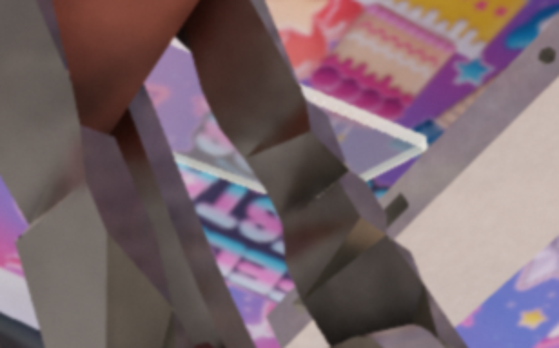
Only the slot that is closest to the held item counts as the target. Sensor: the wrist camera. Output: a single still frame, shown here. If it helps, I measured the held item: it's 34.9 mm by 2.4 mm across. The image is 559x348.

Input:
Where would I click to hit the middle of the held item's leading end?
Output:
(366, 177)
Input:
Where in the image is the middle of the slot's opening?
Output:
(348, 256)
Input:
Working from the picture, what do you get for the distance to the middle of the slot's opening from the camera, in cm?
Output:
19.6 cm
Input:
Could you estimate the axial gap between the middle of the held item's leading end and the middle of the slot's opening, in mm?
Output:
3 mm
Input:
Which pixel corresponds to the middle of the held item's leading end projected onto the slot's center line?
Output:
(337, 253)
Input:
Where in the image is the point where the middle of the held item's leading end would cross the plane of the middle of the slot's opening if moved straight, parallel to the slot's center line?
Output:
(376, 180)
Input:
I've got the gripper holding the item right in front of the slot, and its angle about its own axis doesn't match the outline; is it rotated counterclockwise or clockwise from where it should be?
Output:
It's rotated 23° clockwise from where it should be.
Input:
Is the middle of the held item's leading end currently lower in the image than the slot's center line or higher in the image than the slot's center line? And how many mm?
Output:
Higher, 17 mm
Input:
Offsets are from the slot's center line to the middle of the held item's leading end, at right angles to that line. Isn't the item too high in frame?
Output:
Yes
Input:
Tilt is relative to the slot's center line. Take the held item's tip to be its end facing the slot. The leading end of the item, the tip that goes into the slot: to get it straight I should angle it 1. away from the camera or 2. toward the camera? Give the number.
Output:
1
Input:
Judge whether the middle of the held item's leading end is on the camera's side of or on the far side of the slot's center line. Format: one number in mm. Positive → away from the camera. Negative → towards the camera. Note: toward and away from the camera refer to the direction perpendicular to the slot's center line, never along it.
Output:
-2
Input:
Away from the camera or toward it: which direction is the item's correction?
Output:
Away from the camera.
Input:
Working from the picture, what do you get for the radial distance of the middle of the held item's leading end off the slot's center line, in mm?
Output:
17 mm
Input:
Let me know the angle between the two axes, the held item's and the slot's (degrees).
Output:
8°
